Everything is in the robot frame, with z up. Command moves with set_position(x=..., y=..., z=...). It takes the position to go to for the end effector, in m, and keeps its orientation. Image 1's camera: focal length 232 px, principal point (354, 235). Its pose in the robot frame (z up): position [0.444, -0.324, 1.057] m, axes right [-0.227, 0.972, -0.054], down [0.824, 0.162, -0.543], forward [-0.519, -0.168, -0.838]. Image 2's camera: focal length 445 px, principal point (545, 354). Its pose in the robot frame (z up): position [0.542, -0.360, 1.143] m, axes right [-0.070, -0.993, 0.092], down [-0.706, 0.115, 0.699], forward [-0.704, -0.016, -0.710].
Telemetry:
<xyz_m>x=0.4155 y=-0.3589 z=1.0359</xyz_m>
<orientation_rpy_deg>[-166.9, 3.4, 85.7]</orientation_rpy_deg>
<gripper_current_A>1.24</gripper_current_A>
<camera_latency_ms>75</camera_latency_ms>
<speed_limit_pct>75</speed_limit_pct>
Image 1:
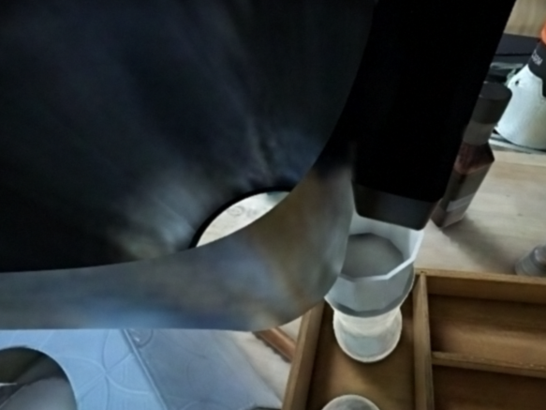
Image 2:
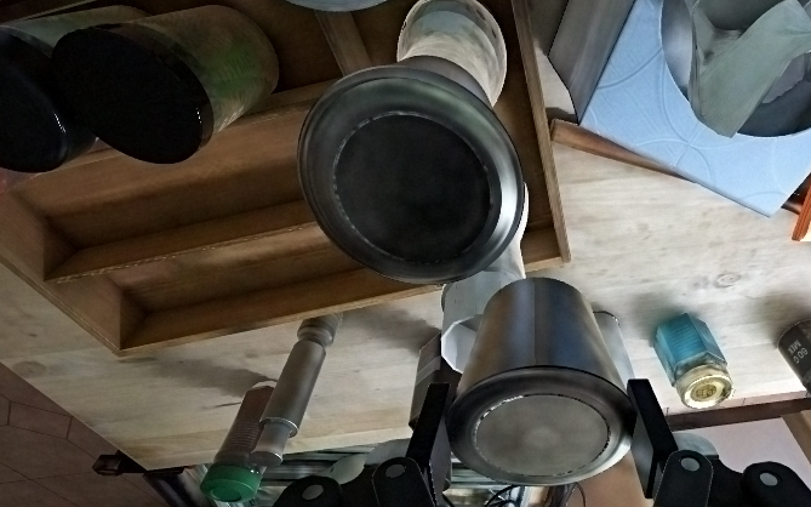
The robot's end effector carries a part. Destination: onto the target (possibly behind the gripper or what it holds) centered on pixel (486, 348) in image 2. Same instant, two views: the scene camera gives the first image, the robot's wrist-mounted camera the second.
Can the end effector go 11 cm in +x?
set_position(x=0.5255, y=-0.3589, z=1.0359)

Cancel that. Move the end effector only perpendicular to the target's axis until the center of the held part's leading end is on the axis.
set_position(x=0.3965, y=-0.3332, z=1.0359)
